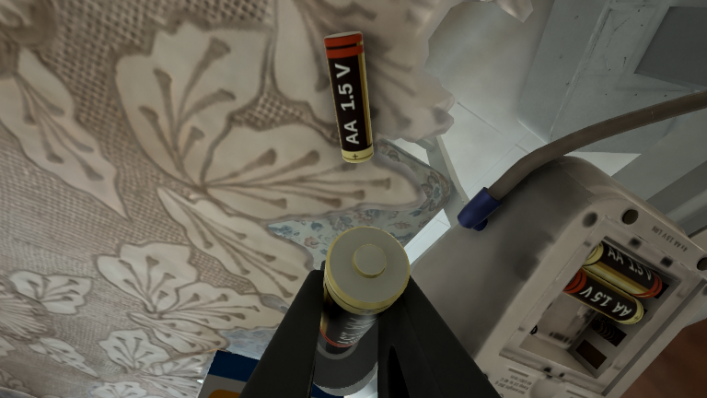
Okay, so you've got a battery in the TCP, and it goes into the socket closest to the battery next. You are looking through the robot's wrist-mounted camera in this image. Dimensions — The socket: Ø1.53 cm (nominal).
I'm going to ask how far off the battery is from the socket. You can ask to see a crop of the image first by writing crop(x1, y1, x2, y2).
crop(240, 188, 450, 398)
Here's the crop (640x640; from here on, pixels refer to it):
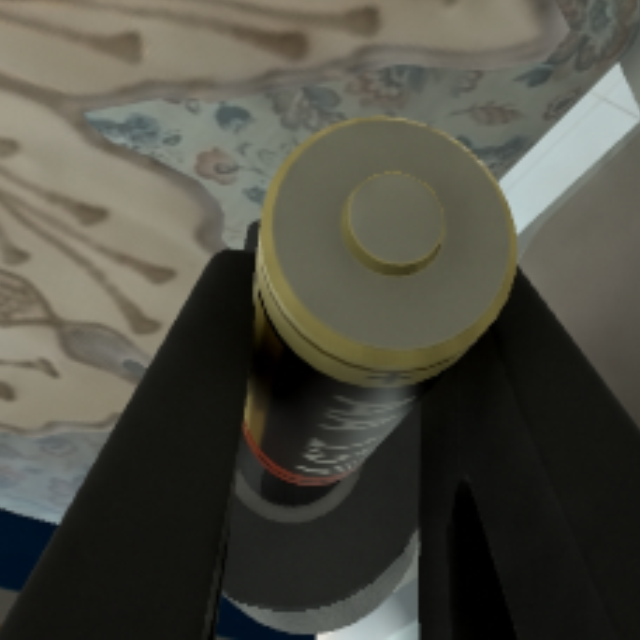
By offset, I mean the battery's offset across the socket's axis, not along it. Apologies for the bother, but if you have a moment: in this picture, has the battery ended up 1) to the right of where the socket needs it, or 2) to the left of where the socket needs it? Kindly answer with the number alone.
1
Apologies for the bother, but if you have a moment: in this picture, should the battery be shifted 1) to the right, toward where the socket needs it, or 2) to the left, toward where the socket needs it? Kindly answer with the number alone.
2
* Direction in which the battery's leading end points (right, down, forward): [-0.12, 0.56, 0.82]
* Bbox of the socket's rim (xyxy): [235, 380, 352, 507]
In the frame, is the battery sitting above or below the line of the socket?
Below
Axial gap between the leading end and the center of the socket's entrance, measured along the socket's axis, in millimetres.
Can't tell exactly when looking along the axis: roughly 24 to 38 mm. A look from the side would help.
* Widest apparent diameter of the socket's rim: 128 px
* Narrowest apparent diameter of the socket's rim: 116 px
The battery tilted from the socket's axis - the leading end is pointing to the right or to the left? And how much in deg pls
9° left
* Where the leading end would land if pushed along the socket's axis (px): [324, 471]
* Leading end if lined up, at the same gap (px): [273, 370]
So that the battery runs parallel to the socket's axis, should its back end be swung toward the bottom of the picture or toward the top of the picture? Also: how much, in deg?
4° up
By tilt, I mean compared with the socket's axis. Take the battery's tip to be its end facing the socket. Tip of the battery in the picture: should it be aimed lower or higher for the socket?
lower
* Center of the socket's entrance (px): [294, 440]
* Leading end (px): [311, 407]
